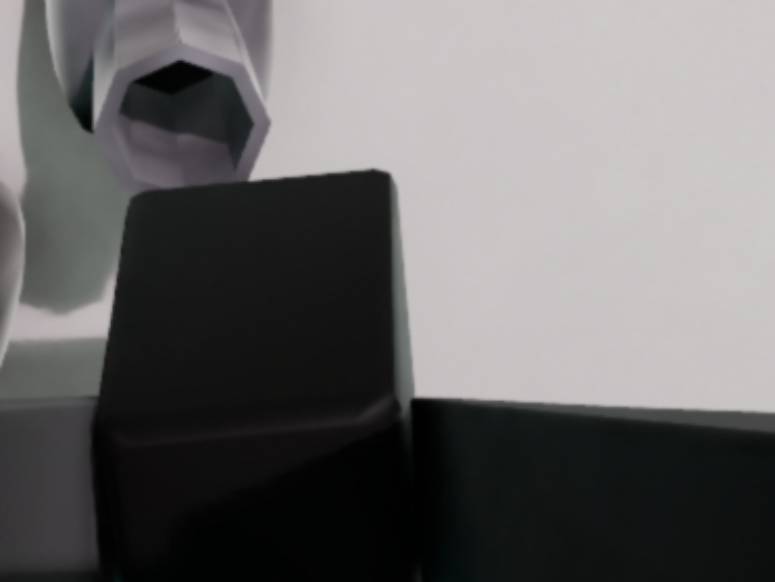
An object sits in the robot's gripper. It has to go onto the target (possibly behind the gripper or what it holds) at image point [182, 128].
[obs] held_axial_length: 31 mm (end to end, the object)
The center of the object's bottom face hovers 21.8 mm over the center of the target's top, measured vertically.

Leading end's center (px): (274, 304)
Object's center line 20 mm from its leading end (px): (266, 444)
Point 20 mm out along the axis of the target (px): (197, 217)
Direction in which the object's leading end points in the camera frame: [-0.03, -0.28, 0.96]
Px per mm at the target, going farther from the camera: 11.0
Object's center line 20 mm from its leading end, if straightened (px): (310, 449)
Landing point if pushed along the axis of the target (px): (246, 195)
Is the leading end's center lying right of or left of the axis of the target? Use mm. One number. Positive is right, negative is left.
4.2
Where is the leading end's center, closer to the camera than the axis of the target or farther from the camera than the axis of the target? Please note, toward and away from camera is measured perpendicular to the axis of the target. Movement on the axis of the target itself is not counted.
Farther
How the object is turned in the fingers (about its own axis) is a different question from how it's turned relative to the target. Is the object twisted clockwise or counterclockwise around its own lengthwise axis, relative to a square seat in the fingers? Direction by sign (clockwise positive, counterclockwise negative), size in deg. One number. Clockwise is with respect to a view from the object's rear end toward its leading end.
-7
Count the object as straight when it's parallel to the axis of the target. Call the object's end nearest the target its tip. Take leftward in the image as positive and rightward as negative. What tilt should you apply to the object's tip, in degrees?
7°
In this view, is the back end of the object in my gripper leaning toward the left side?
Yes
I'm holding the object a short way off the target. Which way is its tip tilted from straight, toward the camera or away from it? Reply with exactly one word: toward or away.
away
